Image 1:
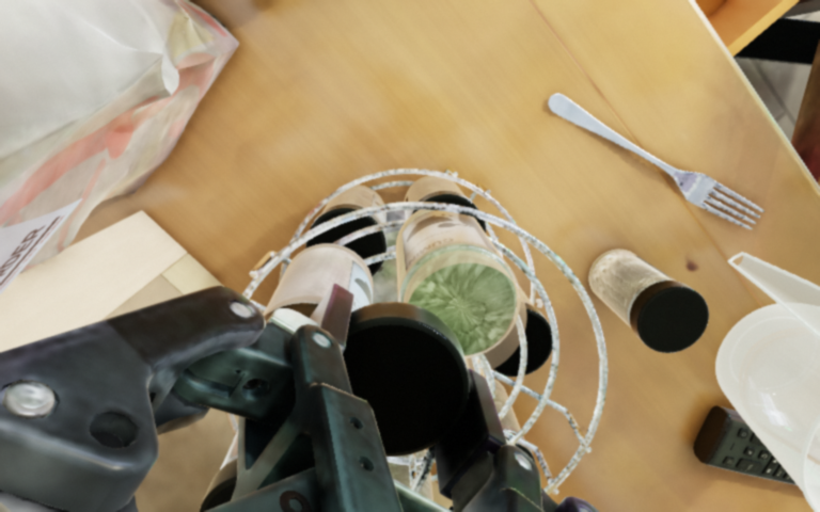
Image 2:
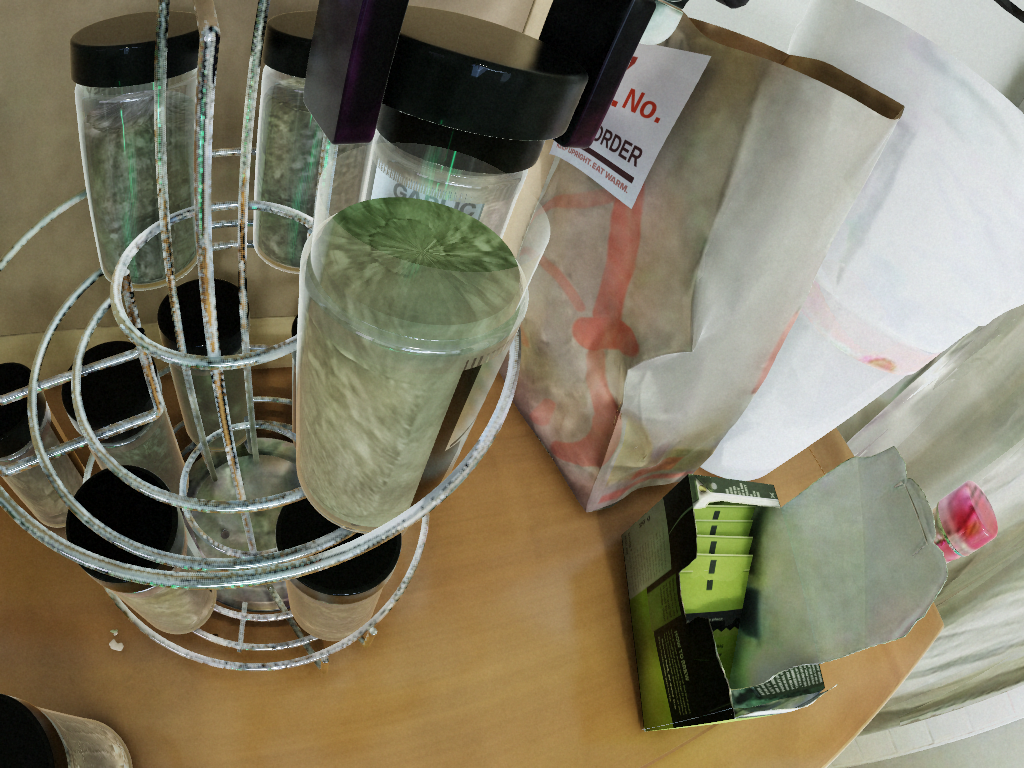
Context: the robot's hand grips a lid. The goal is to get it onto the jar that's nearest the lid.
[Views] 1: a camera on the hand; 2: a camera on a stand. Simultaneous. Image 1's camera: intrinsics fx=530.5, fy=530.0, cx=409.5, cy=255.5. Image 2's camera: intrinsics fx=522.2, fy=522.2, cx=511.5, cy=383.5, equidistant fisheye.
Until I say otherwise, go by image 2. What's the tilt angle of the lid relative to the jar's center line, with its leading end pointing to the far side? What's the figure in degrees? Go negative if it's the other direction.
-1.0

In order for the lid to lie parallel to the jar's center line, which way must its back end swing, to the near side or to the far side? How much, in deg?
near side, 1.0°

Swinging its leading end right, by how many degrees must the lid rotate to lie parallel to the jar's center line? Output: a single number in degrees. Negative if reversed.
0.3

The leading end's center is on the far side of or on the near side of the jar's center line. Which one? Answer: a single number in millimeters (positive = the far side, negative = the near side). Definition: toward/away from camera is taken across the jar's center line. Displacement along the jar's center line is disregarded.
26

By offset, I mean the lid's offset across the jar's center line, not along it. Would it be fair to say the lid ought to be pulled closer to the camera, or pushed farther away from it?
pulled
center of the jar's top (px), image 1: (461, 307)
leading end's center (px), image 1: (391, 369)
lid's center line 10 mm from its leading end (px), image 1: (391, 387)
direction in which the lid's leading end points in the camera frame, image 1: [-0.02, -0.29, 0.96]
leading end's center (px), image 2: (459, 90)
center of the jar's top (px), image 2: (422, 251)
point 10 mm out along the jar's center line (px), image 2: (435, 205)
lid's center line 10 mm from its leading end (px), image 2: (474, 45)
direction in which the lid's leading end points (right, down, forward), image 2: [-0.33, 0.63, 0.70]
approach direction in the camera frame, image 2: [-0.32, 0.62, 0.71]
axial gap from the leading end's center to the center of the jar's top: 22 mm
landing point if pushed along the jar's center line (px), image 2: (431, 182)
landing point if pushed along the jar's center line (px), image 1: (391, 338)

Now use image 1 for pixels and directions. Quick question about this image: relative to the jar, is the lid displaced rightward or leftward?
It's displaced leftward.

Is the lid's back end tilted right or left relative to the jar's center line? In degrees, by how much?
left, 1.1°

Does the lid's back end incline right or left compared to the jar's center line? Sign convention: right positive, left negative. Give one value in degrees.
-1.1
